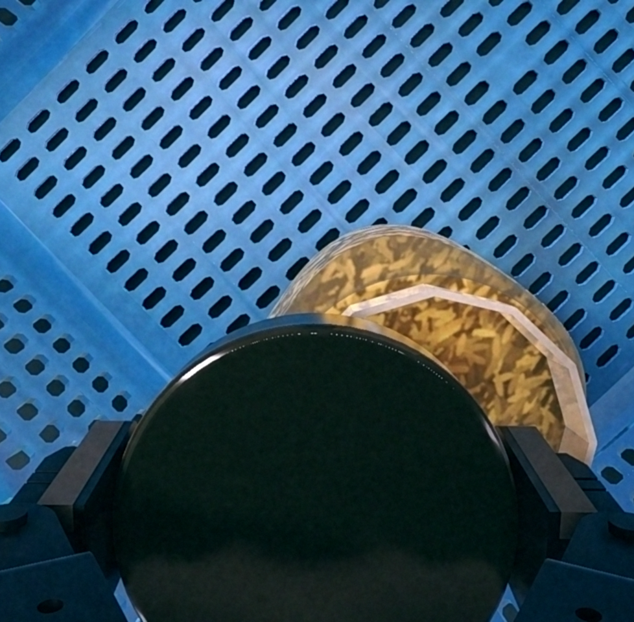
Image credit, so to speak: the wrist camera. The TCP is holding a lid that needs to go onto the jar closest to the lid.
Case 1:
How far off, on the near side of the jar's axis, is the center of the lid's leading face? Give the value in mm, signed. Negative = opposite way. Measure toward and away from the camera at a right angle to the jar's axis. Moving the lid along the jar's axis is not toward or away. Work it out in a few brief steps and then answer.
Leading end at [314, 491], jar at [437, 447]
Gap along the axis ≈ 4.3 mm
Pushed straight on, it lands at [314, 484]
Its miss has a component of 3.2 px to the far side
Scale that way ≈ 5.39 px/mm
Offset = 3.2 / 5.39 = 0.6 mm
Final answer: -0.6
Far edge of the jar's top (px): [477, 595]
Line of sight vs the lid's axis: 18°
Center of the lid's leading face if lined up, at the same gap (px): [440, 453]
